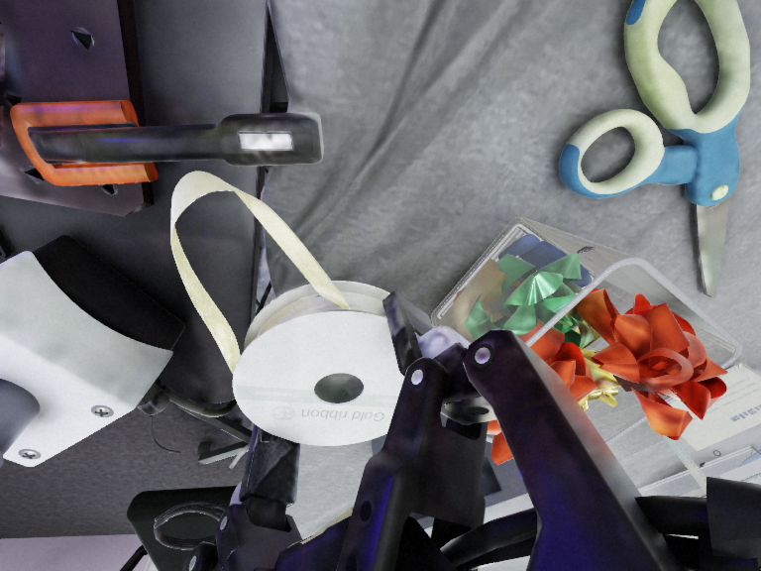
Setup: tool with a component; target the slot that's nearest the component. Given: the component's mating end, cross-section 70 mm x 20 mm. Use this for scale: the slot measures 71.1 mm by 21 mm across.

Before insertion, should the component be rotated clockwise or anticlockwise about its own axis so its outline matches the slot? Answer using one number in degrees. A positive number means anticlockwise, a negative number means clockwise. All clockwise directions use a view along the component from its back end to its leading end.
0
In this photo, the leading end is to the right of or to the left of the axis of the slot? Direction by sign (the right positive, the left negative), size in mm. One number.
-1.5
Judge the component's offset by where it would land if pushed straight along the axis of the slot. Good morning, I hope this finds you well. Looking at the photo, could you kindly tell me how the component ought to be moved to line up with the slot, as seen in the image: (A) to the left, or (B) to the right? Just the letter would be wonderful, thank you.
B
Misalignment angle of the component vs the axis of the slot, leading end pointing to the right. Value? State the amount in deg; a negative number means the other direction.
0
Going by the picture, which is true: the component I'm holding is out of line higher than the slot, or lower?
higher
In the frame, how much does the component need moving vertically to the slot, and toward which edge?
2.3 mm, toward the bottom edge
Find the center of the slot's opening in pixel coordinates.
[443, 491]
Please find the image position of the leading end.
[379, 418]
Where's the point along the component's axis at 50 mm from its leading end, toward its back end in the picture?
[327, 359]
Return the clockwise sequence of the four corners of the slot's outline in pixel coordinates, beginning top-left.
[392, 492], [487, 456], [501, 490], [397, 527]
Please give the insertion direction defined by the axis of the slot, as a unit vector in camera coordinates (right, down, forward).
[0.45, 0.73, 0.52]
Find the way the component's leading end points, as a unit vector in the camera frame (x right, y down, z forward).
[0.44, 0.73, 0.53]
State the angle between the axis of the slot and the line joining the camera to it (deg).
26 deg
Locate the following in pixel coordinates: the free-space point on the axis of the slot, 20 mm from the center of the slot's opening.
[432, 478]
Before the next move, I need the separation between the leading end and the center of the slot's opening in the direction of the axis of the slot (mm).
91.3 mm
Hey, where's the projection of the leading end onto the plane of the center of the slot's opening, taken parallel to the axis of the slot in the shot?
[440, 487]
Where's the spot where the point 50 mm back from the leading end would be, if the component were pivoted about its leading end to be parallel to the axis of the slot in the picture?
[327, 359]
